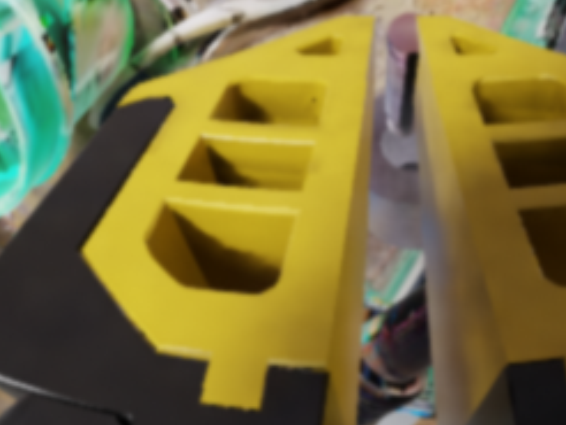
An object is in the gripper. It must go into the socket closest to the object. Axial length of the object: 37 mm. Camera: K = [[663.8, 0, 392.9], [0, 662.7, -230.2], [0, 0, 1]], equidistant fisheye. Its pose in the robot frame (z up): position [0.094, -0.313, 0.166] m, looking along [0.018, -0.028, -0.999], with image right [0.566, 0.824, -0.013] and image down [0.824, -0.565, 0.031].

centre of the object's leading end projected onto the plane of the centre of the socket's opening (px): (404, 142)
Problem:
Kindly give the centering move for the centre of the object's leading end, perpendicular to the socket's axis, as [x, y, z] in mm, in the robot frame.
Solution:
[0.9, 1.4, 0.0]
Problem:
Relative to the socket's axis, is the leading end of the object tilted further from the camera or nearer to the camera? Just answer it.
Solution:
further
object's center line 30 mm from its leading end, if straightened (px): (396, 42)
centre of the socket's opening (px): (413, 142)
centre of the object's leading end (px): (403, 133)
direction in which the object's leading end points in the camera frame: [-0.02, 0.81, 0.59]
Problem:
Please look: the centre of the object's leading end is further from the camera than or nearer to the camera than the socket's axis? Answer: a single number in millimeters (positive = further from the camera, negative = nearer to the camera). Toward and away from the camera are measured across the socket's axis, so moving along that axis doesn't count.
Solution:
0
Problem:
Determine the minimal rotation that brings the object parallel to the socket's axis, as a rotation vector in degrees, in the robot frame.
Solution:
[-1, -5, 3]
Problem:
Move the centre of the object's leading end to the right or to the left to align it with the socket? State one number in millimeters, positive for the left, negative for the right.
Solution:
-2
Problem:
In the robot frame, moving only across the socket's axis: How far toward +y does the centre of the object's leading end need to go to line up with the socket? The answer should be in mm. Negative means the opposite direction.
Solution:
1
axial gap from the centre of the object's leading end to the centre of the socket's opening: 4 mm
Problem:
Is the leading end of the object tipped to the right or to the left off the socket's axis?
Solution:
left
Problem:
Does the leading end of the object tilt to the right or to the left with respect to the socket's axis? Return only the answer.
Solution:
left
